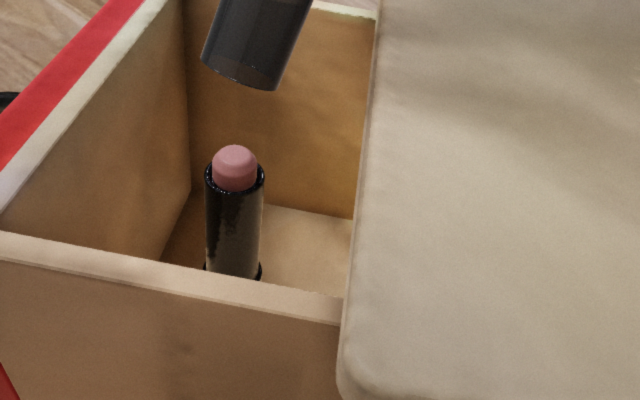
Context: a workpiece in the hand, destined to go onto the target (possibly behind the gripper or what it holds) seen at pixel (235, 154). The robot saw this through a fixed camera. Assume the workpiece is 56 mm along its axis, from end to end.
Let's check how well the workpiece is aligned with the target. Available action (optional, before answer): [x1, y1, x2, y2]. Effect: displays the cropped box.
[120, 0, 410, 290]
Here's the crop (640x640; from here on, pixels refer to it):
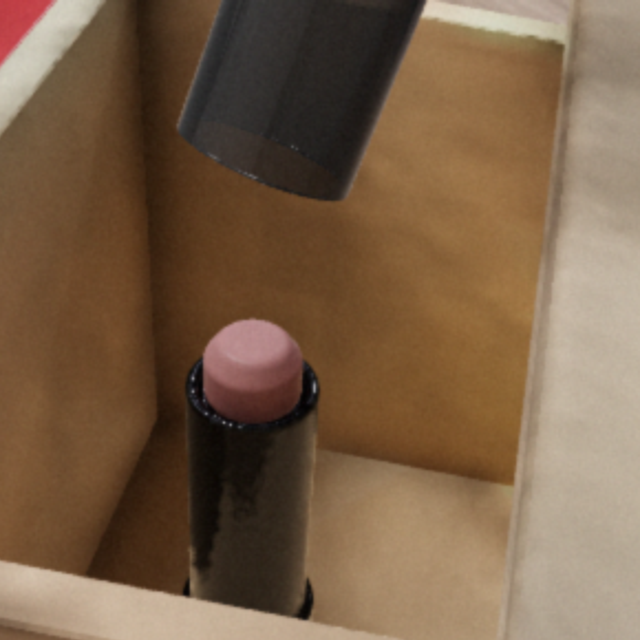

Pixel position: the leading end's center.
(264, 159)

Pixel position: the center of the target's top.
(254, 340)

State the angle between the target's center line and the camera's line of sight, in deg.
50 deg

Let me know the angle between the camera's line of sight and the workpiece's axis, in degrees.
76 deg

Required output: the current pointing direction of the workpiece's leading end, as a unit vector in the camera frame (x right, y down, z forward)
[-0.40, 0.83, 0.38]

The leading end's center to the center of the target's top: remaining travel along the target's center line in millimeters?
24 mm

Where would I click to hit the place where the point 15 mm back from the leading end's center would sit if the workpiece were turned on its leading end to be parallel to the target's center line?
(269, 22)

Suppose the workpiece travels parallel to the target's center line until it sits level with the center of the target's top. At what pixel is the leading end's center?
(257, 337)

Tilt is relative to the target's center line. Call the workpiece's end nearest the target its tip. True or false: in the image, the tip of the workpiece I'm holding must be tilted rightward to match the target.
True

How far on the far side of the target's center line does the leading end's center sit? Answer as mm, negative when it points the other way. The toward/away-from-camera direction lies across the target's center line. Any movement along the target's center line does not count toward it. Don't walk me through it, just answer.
+1

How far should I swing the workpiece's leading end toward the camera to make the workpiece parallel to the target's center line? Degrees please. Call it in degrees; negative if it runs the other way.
-18

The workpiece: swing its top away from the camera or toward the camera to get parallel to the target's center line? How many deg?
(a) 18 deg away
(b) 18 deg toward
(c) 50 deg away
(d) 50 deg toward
b
